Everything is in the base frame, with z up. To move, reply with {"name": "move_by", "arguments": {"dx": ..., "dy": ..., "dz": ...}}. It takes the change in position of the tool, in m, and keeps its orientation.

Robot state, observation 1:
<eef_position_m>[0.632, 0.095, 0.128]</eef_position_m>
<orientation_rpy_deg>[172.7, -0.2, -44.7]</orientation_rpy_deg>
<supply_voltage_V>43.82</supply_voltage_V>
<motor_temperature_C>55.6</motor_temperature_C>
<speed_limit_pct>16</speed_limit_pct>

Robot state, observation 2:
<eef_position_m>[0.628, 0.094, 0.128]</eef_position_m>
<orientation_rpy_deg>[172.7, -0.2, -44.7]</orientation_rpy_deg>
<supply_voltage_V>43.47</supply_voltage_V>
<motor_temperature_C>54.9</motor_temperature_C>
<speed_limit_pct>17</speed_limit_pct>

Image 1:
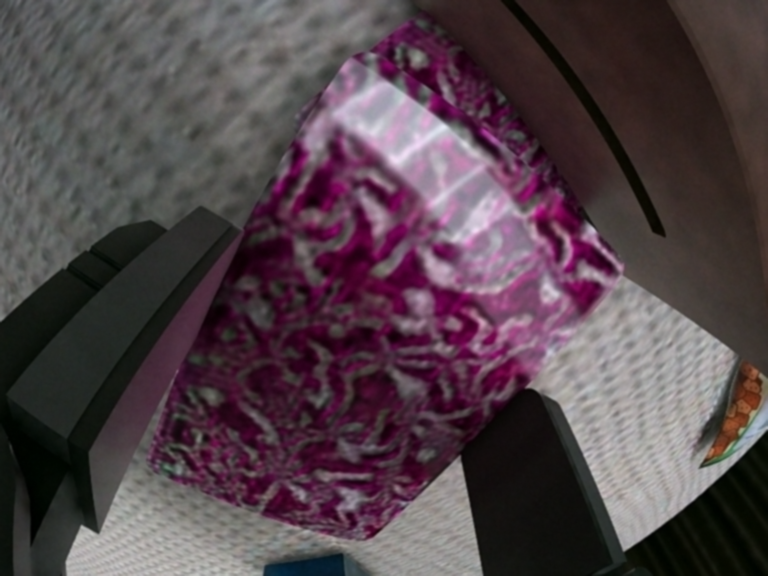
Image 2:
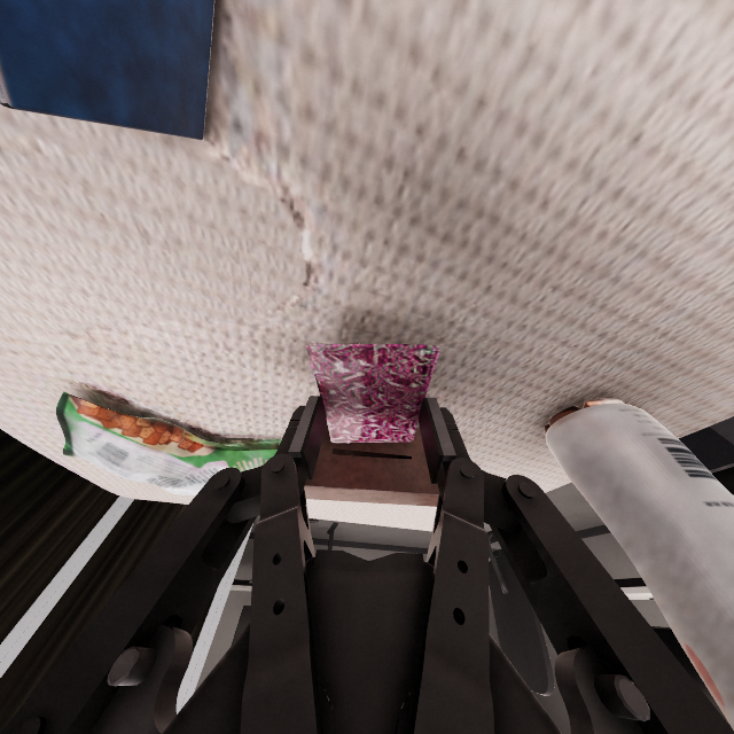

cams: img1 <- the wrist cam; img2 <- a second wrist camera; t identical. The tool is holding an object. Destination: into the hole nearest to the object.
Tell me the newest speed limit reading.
17%
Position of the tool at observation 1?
[0.632, 0.095, 0.128]
